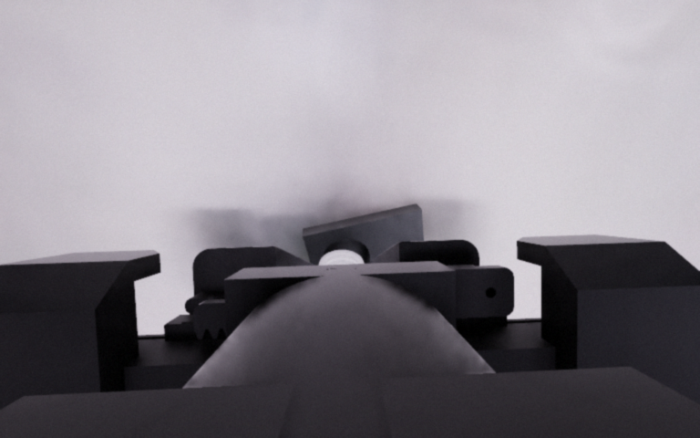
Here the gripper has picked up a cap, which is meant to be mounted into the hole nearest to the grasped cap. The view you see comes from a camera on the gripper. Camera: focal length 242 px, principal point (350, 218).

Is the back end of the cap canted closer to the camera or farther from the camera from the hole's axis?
farther
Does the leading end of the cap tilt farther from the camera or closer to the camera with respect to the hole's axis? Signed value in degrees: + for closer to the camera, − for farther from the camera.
+14.2
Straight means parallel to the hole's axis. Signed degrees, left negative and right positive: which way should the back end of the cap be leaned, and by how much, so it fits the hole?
+6.0°
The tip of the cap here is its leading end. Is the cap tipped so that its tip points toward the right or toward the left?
Its tip points toward the right.
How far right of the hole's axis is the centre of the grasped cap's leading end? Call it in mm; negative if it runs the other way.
-4
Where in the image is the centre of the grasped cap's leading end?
(341, 264)
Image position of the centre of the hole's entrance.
(346, 260)
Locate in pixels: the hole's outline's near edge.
(342, 239)
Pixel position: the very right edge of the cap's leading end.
(364, 262)
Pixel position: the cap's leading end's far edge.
(344, 278)
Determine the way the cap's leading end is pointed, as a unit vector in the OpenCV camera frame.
[-0.04, -0.63, 0.77]
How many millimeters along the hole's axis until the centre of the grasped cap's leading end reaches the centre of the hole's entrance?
5 mm
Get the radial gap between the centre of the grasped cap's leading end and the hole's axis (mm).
4
